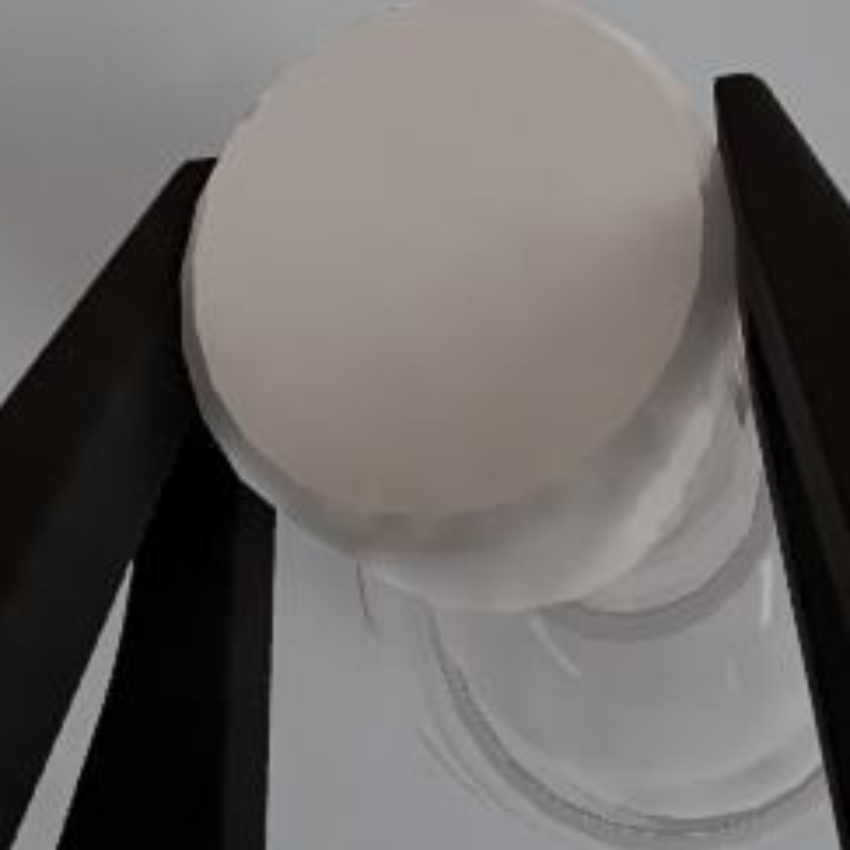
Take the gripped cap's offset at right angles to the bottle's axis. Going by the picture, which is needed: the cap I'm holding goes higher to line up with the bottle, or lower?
higher
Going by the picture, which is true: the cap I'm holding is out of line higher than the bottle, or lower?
lower
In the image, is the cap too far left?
Yes
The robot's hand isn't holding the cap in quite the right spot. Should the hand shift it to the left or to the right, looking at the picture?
It should shift it to the right.
